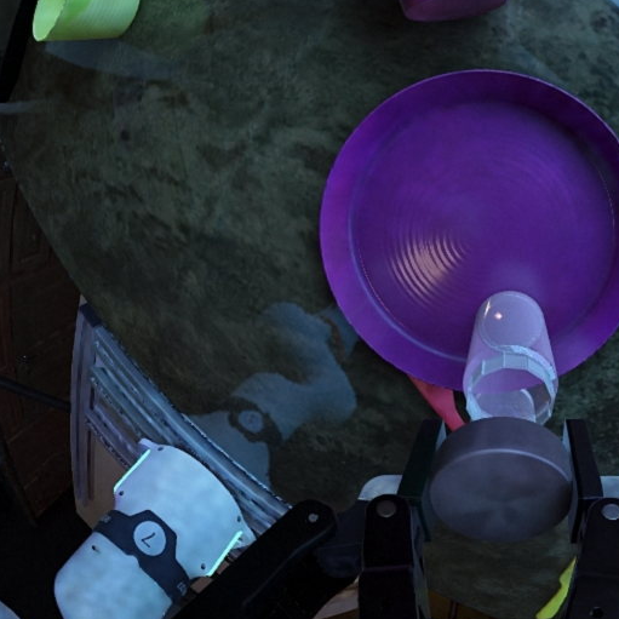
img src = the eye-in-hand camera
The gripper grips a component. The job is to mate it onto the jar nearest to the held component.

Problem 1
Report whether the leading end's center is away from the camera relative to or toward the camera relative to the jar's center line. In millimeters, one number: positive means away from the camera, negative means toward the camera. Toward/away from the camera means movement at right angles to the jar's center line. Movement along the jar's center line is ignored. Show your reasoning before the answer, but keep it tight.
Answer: Leading end at (502, 468), jar at (510, 403)
Gap along the axis ≈ 41.5 mm
Pushed straight on, it lands at (504, 398)
Its miss has a component of 5.3 px toward the camera
Scale that way ≈ 2.02 px/mm
Offset = 5.3 / 2.02 = 2.6 mm
Answer: -2.6
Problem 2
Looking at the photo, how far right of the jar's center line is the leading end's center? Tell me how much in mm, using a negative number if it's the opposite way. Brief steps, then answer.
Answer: Leading end at (502, 468), jar at (510, 403)
Gap along the axis ≈ 41.5 mm
Pushed straight on, it lands at (504, 398)
Its miss has a component of 5.7 px left
Scale that way ≈ 2.44 px/mm
Offset = 5.7 / 2.44 = 2.3 mm
Answer: -2.3
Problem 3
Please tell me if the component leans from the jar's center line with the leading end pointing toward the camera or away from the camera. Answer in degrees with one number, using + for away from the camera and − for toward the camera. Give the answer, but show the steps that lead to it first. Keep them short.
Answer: If it were straight, the component would be seen about 43° from end-on
It's seen about 45° from end-on
Its tail end leans 45 - 43 = 2° away from the camera, so its leading end points toward the camera
Answer: -2
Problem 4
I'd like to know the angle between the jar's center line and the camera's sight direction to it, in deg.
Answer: 34
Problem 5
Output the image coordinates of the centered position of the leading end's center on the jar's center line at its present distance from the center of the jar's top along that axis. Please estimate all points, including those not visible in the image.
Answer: (509, 474)
